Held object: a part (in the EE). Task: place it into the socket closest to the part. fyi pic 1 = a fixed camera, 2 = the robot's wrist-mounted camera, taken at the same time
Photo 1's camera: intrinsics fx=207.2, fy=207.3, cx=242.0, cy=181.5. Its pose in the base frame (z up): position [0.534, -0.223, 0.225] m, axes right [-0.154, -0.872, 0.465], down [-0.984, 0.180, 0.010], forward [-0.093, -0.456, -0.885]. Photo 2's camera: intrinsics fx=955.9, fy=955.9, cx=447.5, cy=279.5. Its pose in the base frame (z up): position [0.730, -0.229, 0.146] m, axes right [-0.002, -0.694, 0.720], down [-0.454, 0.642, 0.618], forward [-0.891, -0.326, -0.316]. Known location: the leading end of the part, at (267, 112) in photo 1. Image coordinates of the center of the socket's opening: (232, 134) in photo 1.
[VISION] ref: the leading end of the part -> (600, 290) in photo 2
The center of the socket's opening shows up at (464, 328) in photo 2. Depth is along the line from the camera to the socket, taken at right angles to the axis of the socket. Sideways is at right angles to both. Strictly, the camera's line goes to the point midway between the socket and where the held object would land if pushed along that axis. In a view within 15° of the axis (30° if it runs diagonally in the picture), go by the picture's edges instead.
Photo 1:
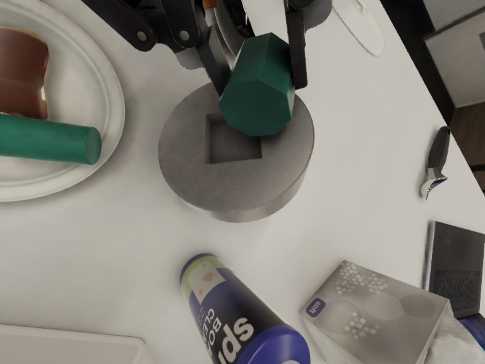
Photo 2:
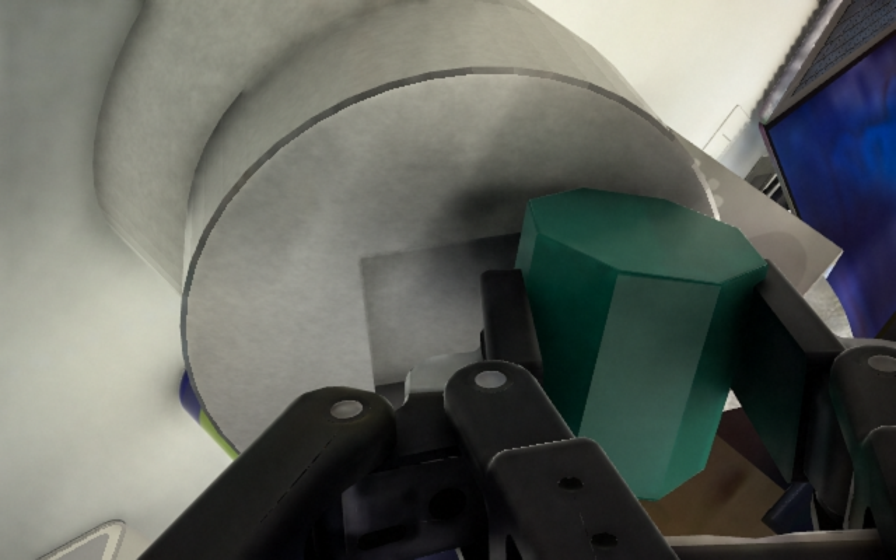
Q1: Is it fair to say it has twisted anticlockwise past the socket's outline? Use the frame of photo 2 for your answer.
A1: No
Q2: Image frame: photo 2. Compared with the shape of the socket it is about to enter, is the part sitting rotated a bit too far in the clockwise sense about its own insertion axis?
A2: Yes
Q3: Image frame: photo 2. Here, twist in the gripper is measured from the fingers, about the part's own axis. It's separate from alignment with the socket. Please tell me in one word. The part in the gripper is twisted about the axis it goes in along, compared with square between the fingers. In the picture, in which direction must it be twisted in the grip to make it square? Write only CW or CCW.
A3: CCW
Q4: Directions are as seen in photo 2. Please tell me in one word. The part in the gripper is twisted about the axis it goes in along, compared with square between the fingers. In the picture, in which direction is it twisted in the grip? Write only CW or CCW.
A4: CW
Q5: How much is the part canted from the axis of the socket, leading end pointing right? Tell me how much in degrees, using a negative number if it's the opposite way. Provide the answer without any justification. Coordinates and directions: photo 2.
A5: 5.4
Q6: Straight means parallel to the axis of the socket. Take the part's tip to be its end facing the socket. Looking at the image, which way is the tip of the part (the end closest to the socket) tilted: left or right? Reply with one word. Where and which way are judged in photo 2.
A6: right
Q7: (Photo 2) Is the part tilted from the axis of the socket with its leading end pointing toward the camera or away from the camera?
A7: away
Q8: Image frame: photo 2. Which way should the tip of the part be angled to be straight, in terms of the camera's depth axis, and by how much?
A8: Toward the camera, 13.2°
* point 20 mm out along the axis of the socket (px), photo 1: (225, 115)
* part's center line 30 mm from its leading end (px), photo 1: (255, 70)
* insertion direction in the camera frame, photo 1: [0.16, 0.36, 0.92]
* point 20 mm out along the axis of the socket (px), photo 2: (486, 393)
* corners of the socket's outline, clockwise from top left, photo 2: (358, 256), (559, 226), (556, 389), (378, 420)
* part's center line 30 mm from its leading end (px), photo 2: (629, 368)
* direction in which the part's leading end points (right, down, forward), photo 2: [-0.02, -0.42, 0.91]
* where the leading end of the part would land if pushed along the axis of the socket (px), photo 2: (589, 271)
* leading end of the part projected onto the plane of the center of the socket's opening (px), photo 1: (268, 118)
